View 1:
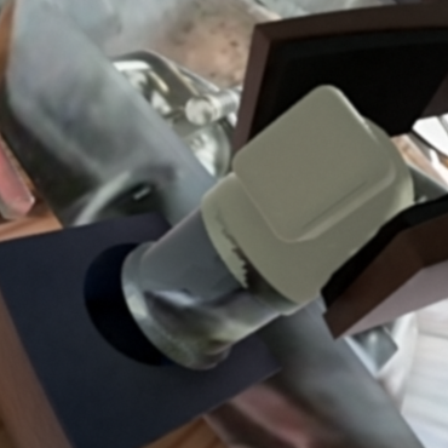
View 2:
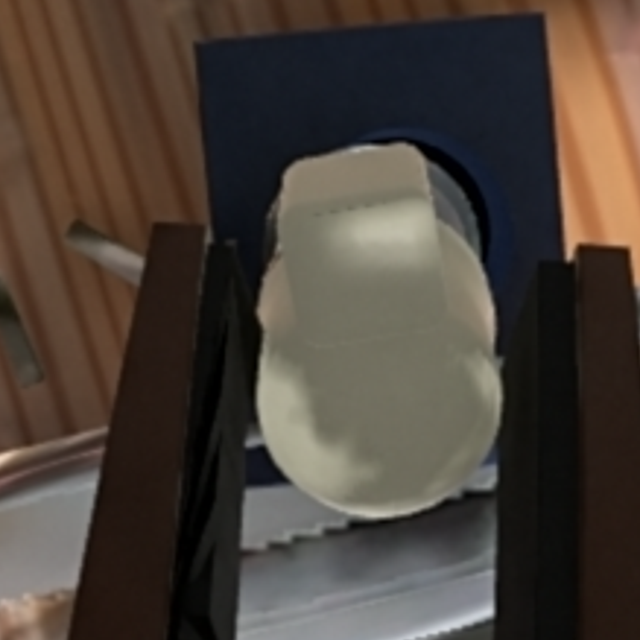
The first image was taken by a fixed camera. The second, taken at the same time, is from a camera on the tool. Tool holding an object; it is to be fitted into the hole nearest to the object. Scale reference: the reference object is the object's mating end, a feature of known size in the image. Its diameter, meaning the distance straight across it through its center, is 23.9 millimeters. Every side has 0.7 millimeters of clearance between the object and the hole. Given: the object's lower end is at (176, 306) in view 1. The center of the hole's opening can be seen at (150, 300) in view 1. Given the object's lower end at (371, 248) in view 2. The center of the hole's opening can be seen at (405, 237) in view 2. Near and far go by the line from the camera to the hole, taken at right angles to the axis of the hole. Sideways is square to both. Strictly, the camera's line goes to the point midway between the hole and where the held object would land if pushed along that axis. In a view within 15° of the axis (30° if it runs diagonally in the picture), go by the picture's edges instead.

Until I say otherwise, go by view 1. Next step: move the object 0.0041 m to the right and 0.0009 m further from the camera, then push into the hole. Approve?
No. That move goes the wrong way. Tilt the object's tail end 9 degrees to the left and 17 degrees nearer to the camera, pivoting on its leading end. Move the object 0.0041 m to the left and 0.0009 m further from the camera. Then push it straight in.
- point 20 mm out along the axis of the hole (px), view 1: (206, 236)
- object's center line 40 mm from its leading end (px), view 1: (374, 161)
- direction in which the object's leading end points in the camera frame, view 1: [-0.71, 0.53, 0.47]
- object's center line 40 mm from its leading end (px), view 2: (381, 425)
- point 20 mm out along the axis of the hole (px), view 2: (415, 243)
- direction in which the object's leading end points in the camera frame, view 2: [0.01, -0.45, 0.89]
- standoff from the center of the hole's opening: 0.0049 m
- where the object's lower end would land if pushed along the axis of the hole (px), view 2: (370, 246)
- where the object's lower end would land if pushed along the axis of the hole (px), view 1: (164, 318)

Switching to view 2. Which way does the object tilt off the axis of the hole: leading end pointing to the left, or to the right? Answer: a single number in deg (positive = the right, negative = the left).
0

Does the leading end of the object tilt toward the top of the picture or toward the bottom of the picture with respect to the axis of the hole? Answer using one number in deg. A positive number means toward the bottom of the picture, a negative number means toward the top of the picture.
-19

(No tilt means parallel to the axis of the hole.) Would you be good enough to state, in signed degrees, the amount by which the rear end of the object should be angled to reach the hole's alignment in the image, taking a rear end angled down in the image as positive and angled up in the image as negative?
-19°
